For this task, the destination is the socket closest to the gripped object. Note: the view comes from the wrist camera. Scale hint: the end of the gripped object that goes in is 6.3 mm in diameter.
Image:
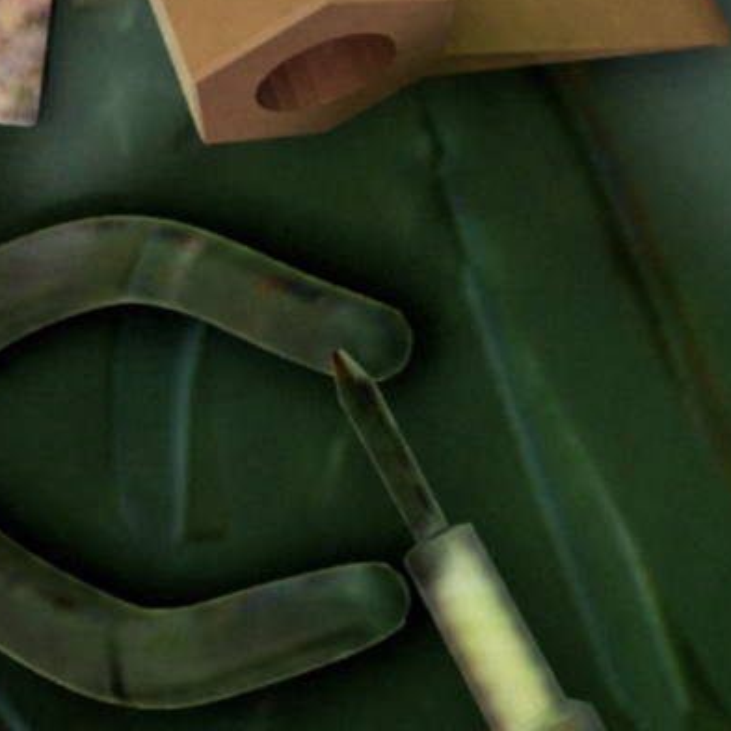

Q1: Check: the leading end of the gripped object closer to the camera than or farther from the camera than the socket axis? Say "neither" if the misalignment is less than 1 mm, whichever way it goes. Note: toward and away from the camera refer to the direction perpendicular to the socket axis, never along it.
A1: neither

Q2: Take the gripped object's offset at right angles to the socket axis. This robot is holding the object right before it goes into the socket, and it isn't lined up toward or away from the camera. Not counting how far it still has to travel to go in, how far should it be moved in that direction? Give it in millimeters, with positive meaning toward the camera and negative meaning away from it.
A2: +0.7 mm

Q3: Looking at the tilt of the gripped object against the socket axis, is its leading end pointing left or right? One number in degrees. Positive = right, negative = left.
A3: -7

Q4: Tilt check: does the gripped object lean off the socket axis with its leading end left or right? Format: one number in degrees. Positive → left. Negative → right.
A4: 7
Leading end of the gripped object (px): (336, 352)
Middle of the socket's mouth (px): (326, 73)
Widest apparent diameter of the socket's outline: 150 px
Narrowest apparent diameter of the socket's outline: 58 px
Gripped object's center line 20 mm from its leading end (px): (508, 676)
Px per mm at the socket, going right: 16.7
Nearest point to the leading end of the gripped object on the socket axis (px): (424, 314)
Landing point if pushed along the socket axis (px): (243, 110)
